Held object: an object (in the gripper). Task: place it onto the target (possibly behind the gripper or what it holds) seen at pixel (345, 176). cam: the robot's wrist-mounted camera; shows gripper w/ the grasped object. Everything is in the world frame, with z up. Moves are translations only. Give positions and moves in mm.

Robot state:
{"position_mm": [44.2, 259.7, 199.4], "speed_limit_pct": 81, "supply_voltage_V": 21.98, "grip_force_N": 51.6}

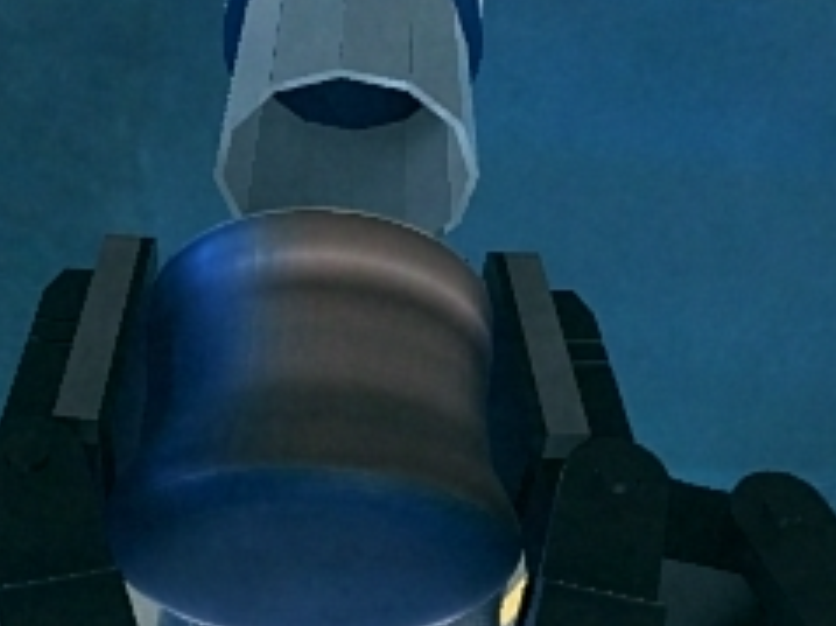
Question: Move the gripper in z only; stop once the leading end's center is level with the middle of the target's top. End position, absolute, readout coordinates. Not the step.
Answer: [44.2, 259.7, 171.7]
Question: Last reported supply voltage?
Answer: 21.98 V
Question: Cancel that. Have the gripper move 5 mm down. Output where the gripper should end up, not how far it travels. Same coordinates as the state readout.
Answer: [44.2, 259.7, 194.4]
